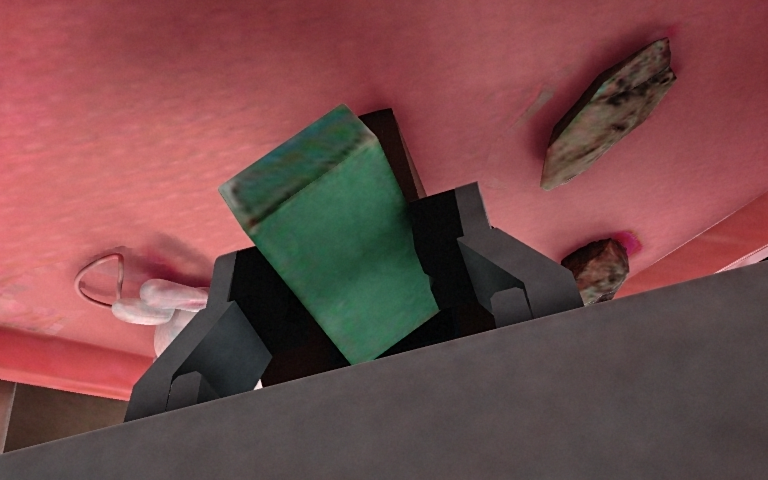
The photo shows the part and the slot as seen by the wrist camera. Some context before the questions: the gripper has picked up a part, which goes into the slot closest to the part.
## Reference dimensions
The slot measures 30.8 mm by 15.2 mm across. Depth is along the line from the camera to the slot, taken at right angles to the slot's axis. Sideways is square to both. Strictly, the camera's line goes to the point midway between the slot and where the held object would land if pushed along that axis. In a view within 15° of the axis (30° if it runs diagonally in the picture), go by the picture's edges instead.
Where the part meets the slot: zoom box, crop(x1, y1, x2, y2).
crop(230, 60, 590, 420)
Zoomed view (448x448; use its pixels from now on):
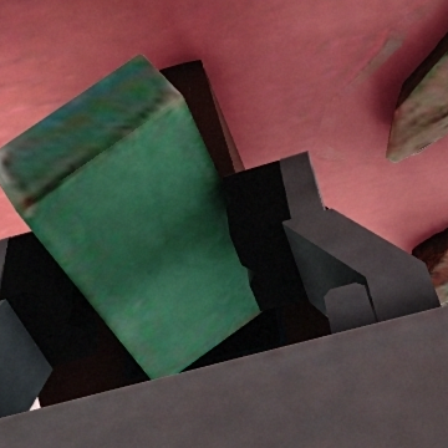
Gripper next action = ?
Turn the part 27° clockwise, as seen from its rear end. Then guide it straight in.
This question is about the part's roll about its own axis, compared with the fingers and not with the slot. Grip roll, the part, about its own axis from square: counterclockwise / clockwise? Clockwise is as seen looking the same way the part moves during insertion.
counterclockwise
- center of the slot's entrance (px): (201, 325)
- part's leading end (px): (201, 323)
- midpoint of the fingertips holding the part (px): (157, 221)
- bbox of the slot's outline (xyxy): [127, 276, 280, 375]
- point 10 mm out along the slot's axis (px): (186, 302)
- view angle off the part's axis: 32°
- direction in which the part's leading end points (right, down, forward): [0.29, 0.55, 0.79]
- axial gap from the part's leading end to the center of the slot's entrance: 1.1 mm
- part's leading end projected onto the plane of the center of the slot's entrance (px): (202, 325)
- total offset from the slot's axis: 0.3 mm
